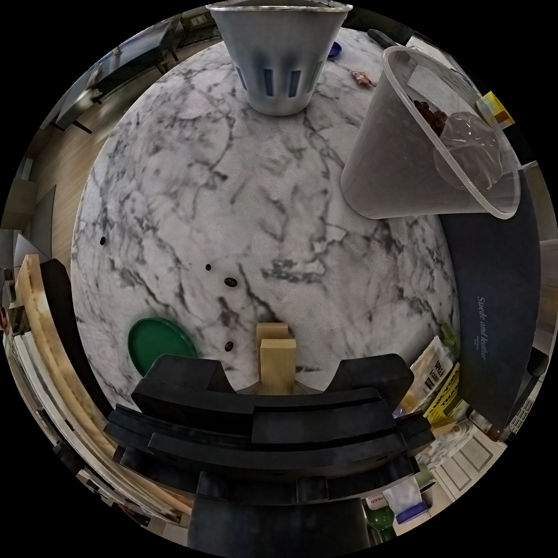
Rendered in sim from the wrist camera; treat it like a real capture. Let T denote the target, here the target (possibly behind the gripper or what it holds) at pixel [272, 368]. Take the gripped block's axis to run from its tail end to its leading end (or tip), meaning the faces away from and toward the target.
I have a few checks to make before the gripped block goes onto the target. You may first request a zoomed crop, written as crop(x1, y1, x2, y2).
crop(170, 310, 340, 480)
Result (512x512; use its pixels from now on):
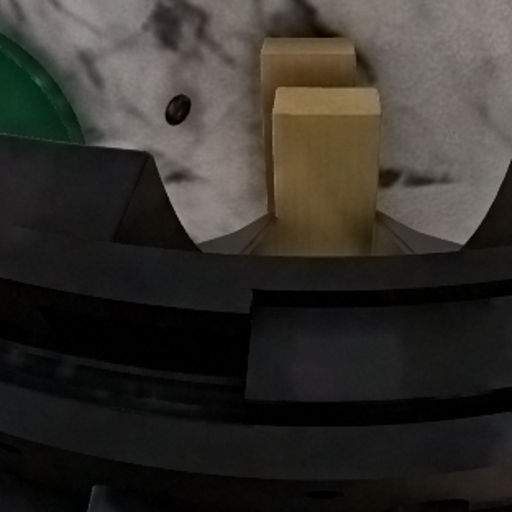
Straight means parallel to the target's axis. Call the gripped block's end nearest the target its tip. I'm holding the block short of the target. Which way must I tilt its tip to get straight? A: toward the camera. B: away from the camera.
B
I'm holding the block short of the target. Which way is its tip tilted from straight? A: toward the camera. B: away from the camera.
A
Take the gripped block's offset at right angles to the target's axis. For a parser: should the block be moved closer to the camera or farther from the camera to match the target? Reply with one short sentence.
It should be moved closer to the camera.
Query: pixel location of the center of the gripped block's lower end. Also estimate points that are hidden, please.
(325, 204)
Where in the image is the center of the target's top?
(309, 175)
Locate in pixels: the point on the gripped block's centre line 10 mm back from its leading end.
(325, 226)
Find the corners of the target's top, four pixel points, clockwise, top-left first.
(258, 52), (357, 52), (352, 272), (269, 272)
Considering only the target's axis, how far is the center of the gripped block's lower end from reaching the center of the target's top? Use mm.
7.0 mm
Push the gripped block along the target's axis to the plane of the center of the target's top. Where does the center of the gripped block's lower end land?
(325, 191)
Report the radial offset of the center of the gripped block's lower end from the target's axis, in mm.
7.1 mm
